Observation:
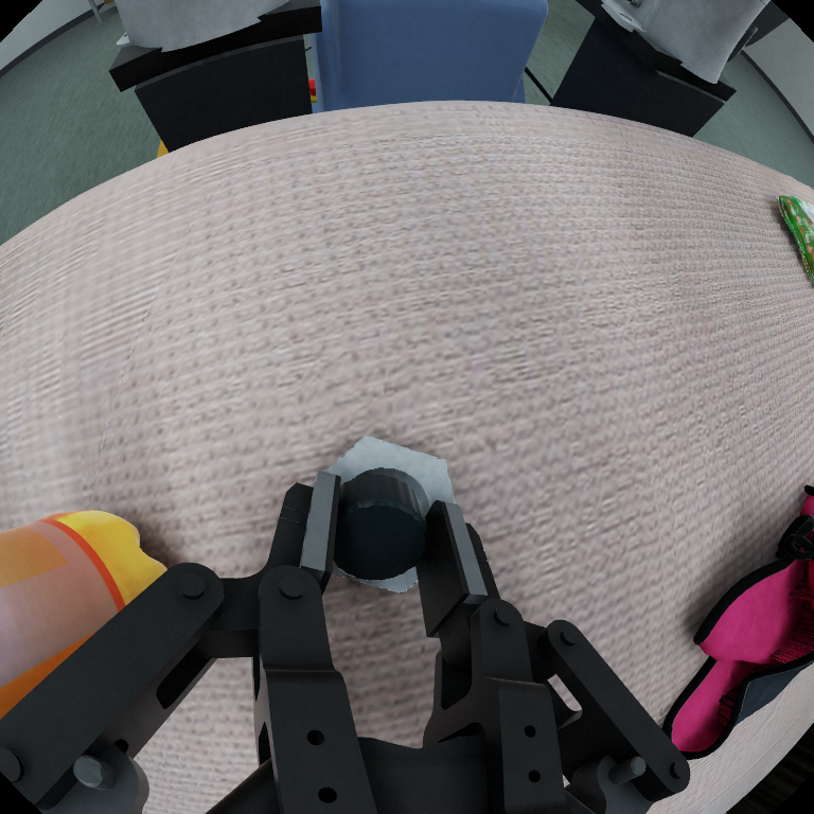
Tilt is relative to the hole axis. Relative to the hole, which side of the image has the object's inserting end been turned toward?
Left
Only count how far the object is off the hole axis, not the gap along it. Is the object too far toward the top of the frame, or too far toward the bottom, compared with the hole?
Too far toward the top
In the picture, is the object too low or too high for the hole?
It's too high in the picture.
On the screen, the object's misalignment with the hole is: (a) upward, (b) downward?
(a) upward
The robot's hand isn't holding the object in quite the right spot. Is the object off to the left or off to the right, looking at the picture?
It's off to the left.
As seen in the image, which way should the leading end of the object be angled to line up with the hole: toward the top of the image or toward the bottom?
bottom
